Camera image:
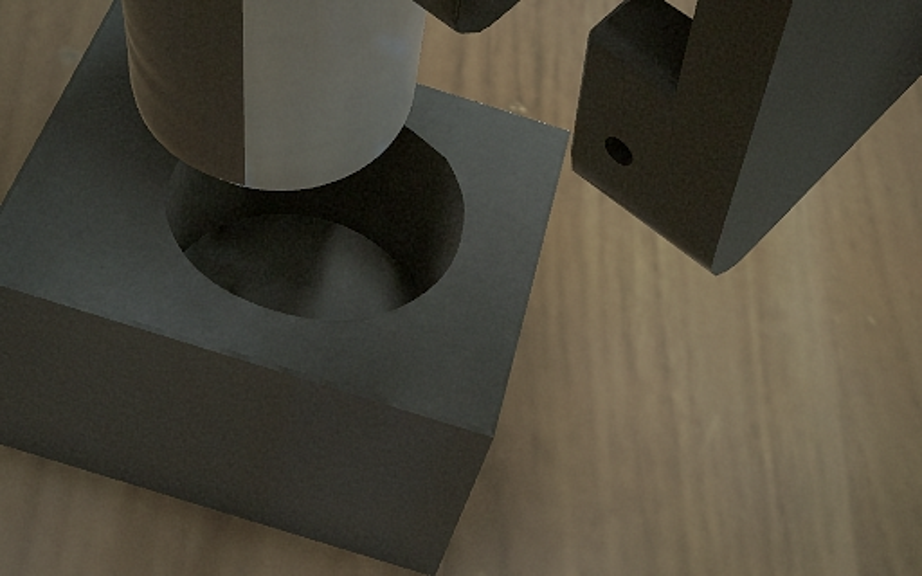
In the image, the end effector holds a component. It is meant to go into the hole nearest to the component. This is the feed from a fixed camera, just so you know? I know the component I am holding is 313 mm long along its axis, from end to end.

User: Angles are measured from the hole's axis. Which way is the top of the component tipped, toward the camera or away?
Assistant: toward
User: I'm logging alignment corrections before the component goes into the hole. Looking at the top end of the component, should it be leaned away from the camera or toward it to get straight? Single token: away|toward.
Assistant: away
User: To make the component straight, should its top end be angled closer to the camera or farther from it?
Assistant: It should be angled farther from the camera.
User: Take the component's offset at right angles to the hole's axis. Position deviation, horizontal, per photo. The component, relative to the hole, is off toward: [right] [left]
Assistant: Left
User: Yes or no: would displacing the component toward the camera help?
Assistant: Yes
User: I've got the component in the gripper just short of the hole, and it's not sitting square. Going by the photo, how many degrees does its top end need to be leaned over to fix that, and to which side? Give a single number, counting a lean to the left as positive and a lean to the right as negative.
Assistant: -4.5°
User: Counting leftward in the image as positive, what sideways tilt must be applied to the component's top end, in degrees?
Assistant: -4.5°
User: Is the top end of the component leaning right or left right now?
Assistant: Left
